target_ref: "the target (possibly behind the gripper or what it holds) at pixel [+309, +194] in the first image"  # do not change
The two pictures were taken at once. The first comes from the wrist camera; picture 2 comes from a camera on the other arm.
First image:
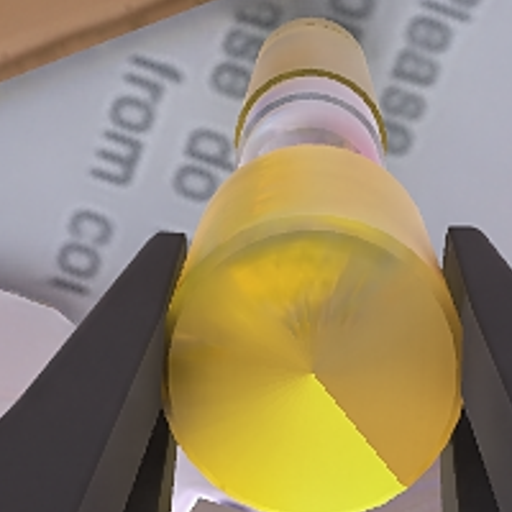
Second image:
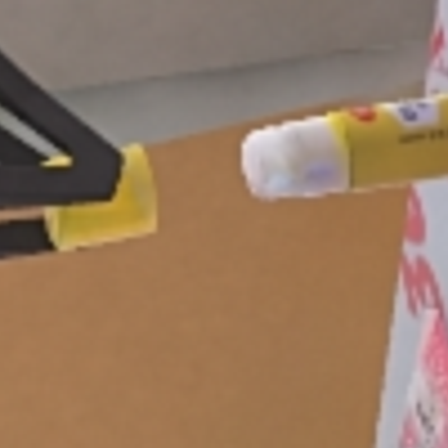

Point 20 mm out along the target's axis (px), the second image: (183, 177)
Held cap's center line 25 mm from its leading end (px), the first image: (312, 353)
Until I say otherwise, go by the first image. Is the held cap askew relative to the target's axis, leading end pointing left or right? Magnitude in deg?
0 deg
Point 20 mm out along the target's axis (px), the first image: (308, 241)
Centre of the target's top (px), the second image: (247, 167)
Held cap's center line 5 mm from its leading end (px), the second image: (128, 191)
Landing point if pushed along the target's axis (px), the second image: (248, 172)
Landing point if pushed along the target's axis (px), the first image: (312, 183)
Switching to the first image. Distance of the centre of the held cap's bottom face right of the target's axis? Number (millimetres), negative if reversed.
0.3
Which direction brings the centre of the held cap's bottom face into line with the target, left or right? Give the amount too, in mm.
Left, 0.3 mm
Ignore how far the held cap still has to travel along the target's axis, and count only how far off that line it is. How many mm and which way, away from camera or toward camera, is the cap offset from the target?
1.5 mm toward the camera.
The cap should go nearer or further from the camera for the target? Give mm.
Further, 1.5 mm.
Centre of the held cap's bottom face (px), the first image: (311, 263)
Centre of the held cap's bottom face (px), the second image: (145, 188)
